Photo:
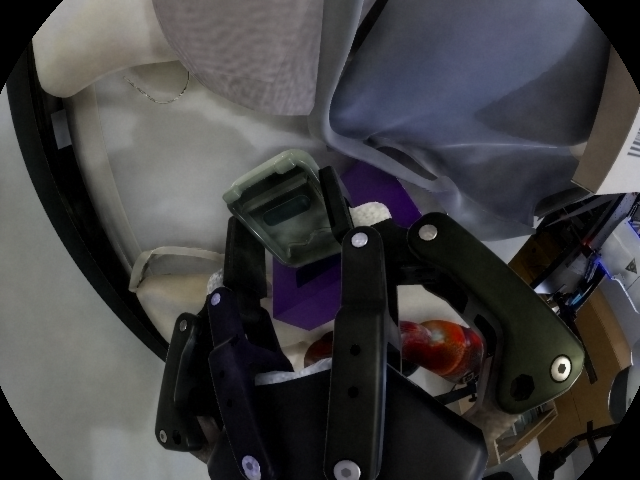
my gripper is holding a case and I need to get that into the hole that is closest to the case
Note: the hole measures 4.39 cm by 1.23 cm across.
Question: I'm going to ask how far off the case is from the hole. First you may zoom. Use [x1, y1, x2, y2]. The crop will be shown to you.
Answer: [190, 130, 410, 350]
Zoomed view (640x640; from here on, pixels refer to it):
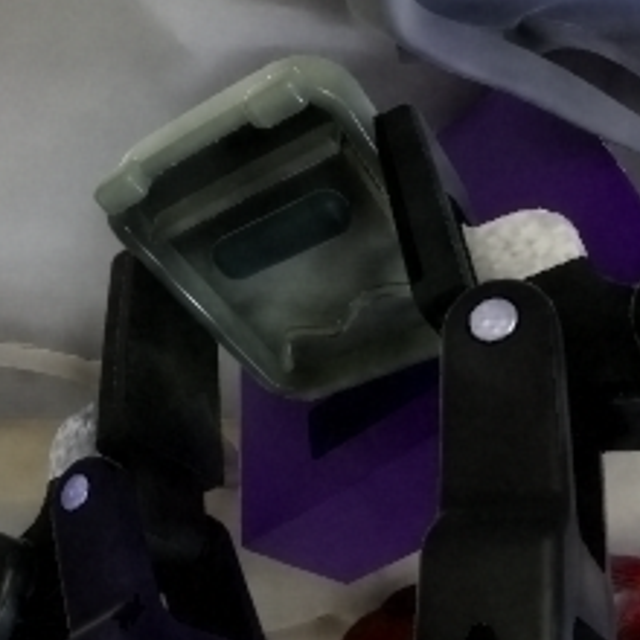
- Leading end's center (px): (387, 355)
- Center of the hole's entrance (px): (393, 382)
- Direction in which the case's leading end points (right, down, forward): [0.48, 0.63, 0.61]
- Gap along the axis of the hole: 3.2 mm
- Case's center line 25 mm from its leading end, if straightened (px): (288, 286)
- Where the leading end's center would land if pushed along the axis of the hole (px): (398, 363)
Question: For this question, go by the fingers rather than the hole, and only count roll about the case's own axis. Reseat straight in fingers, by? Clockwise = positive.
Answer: -5°
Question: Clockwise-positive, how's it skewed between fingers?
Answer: +5°
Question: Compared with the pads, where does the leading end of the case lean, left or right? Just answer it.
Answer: Right
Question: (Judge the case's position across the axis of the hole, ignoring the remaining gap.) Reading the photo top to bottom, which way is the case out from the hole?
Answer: Toward the top
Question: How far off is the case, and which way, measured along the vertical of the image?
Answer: 3.5 mm toward the top
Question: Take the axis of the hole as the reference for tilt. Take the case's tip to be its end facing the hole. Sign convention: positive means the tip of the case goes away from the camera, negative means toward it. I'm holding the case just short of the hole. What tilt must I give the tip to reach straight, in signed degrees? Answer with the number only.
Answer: -3
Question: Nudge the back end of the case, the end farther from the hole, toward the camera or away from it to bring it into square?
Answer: Away from it
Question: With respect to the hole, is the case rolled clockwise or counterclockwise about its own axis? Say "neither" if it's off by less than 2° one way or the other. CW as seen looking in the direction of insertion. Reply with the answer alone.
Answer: Clockwise
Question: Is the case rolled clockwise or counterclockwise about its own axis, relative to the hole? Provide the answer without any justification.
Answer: Clockwise
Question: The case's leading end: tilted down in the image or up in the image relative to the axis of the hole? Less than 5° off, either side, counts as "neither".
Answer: Down
